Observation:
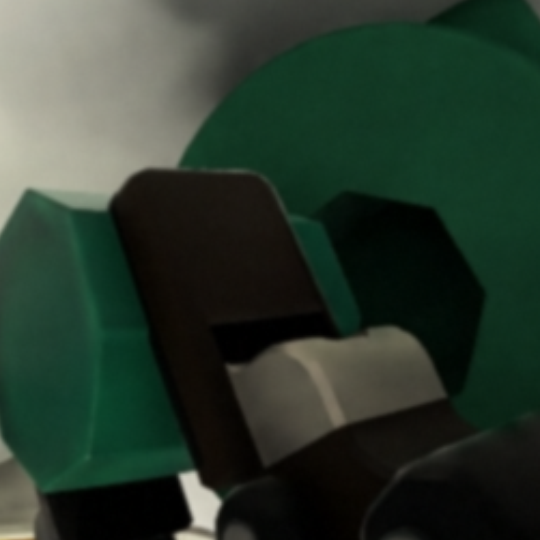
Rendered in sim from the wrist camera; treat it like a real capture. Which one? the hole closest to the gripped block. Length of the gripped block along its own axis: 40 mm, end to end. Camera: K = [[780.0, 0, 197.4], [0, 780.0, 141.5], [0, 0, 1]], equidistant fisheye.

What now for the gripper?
Swing the gripped block's back end 6° down in the image and 17° towards the camera, pivoting on its leading end. Shift the gripped block 10.1 mm towards the camera. Then guide it straight in.

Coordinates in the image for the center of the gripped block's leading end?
(269, 328)

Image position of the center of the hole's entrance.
(365, 312)

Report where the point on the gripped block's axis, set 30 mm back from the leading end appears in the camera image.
(94, 335)

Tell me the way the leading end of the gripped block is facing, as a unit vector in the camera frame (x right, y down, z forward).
[0.83, 0.10, 0.55]

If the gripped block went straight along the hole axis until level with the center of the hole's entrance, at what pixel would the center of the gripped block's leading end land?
(311, 321)

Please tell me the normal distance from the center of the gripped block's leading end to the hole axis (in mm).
10.2 mm
